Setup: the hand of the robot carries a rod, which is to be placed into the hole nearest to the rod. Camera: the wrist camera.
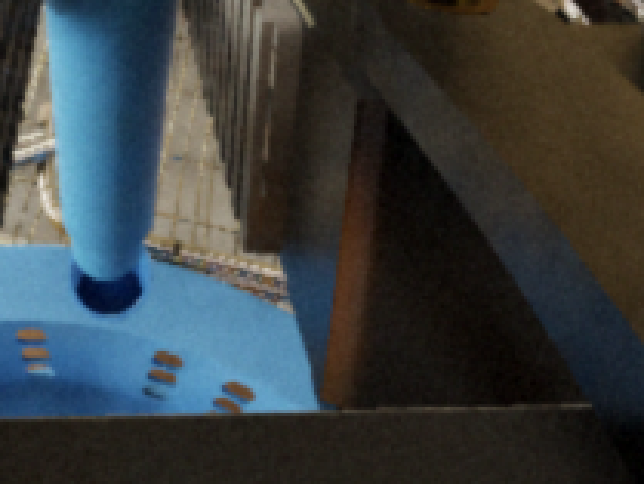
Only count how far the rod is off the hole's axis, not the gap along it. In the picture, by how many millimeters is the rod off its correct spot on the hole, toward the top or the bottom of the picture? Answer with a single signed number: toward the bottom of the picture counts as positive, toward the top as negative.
-2.7 mm
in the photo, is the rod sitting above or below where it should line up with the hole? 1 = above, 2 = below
1
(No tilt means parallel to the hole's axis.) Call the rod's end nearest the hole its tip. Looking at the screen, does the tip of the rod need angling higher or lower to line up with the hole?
Higher
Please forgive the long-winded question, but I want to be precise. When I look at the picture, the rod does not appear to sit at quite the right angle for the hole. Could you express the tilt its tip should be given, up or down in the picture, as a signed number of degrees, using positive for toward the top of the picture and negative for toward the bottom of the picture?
+9°
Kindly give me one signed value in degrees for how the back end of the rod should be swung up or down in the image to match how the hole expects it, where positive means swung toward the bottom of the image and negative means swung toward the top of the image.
+9°
